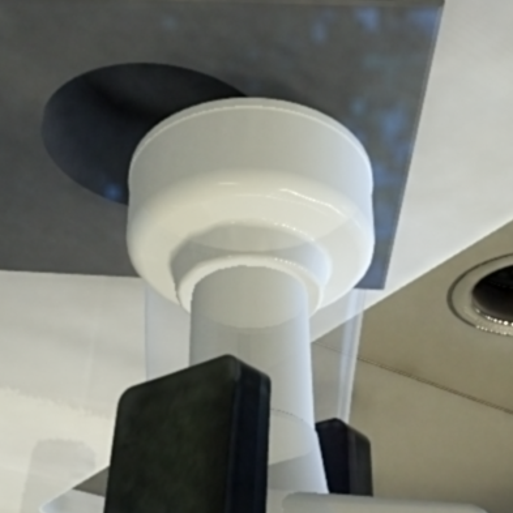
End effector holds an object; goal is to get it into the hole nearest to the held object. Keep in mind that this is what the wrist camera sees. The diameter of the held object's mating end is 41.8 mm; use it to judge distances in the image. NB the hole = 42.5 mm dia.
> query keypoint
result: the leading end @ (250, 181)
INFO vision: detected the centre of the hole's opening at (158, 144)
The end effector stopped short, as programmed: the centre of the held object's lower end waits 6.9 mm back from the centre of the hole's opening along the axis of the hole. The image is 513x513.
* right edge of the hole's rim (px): (276, 157)
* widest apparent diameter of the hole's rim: 238 px
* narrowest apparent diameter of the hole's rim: 145 px
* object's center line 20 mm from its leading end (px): (248, 278)
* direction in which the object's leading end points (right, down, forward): [0.03, -0.74, 0.67]
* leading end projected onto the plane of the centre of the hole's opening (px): (252, 150)
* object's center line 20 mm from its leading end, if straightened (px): (243, 282)
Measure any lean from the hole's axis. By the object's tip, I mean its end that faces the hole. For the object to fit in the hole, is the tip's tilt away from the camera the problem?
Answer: Yes
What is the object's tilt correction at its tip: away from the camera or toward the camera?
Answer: The tip needs 3° toward the camera.
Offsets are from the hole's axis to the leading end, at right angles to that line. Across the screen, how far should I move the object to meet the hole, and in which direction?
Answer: 17 mm to the left
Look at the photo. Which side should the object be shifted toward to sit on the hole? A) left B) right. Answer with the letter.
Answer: A
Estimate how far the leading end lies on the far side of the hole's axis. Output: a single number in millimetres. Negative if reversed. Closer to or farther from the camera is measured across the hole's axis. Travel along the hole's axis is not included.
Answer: -1
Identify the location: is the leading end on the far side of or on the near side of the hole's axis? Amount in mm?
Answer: 1 mm to the near side
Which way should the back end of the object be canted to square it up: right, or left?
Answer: It should be canted left.
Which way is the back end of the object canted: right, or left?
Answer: It's canted right.
